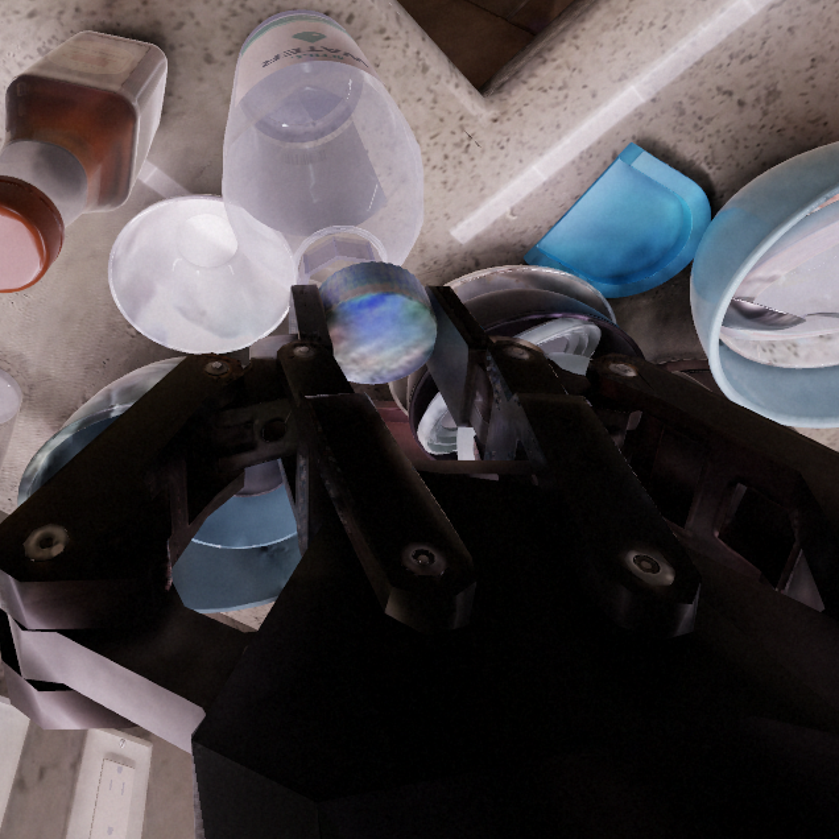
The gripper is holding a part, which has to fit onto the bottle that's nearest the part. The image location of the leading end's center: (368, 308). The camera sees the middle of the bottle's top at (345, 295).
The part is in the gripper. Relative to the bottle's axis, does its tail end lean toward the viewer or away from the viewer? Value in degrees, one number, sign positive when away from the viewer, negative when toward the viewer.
1

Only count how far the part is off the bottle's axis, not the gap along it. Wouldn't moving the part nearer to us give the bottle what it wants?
Yes

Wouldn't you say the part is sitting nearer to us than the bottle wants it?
No

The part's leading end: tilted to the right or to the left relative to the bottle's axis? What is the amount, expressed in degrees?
0 deg

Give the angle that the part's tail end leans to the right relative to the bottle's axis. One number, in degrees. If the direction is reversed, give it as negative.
0

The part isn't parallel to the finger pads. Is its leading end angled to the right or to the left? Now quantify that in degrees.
0 deg

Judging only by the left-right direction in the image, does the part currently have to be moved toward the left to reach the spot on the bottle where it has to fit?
Yes

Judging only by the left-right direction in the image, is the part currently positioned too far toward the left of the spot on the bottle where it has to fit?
No
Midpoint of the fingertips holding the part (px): (367, 316)
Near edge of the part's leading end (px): (357, 261)
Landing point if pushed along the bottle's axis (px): (366, 301)
